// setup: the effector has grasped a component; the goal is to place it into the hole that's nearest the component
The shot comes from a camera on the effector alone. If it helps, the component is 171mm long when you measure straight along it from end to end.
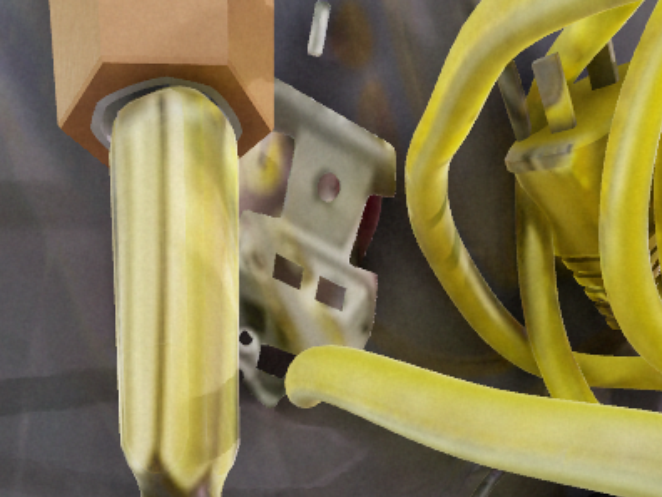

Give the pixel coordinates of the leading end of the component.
[173, 110]

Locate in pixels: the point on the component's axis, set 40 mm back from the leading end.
[179, 409]

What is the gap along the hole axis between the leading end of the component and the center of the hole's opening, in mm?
0 mm

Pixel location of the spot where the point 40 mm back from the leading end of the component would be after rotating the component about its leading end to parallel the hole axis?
[183, 411]

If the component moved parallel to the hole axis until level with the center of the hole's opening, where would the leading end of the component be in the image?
[173, 108]

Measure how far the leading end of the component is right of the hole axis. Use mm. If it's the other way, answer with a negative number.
1

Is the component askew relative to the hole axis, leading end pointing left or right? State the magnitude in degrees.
right, 1°

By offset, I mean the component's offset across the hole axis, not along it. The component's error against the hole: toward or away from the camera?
Toward

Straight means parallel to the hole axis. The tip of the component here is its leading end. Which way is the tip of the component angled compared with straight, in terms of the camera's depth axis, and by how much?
Away from the camera, 2°

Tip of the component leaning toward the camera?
No
